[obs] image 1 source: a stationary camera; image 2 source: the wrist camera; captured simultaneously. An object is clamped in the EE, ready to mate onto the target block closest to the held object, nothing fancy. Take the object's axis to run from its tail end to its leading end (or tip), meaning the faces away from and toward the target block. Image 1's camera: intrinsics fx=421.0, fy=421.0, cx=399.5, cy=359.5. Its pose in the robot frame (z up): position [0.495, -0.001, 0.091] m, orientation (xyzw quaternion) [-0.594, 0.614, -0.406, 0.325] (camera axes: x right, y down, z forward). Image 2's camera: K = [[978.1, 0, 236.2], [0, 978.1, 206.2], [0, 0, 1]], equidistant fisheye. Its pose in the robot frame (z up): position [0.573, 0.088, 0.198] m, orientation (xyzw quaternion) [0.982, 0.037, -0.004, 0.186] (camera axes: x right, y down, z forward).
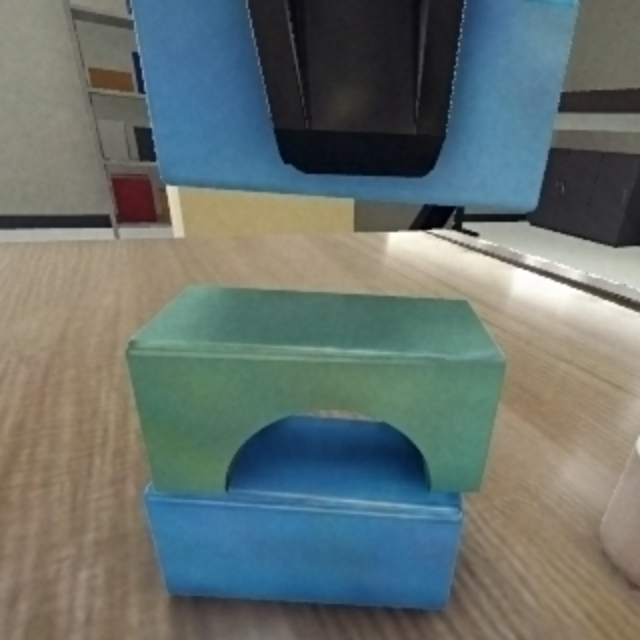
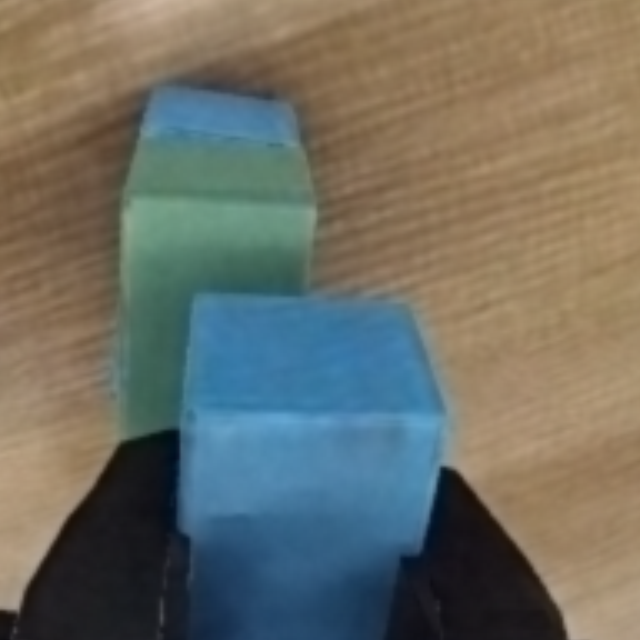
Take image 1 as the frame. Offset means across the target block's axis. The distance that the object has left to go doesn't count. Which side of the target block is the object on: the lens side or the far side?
the far side
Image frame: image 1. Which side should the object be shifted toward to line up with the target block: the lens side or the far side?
the lens side
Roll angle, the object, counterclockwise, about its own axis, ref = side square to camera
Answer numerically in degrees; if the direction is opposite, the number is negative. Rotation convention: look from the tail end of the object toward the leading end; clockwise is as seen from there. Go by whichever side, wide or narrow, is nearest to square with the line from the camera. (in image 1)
0
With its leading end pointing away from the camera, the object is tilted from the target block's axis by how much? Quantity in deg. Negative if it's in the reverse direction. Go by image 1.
0
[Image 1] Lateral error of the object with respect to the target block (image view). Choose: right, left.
Right
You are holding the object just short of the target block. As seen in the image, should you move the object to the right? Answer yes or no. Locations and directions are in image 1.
No
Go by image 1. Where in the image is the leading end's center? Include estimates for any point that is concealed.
(356, 190)
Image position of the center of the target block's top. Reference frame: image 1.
(329, 316)
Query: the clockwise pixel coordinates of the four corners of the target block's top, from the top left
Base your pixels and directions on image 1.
(115, 343), (188, 282), (469, 297), (511, 358)
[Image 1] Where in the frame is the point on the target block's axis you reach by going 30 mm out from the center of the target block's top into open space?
(331, 138)
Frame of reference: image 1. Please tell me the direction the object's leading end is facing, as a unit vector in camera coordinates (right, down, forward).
[-0.08, 0.88, 0.46]
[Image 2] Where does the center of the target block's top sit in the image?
(208, 374)
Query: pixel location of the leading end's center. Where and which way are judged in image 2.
(283, 479)
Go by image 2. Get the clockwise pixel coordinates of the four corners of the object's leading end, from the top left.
(194, 285), (412, 300), (353, 628), (177, 618)
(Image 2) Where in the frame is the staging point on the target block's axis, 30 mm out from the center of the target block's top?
(197, 486)
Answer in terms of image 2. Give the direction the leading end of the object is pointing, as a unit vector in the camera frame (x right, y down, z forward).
[0.03, -0.36, 0.93]
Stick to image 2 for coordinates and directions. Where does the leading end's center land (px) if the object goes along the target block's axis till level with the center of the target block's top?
(281, 401)
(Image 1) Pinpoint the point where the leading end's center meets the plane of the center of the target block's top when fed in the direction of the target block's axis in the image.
(353, 295)
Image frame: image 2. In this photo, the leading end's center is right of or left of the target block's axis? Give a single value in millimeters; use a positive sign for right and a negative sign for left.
12.2
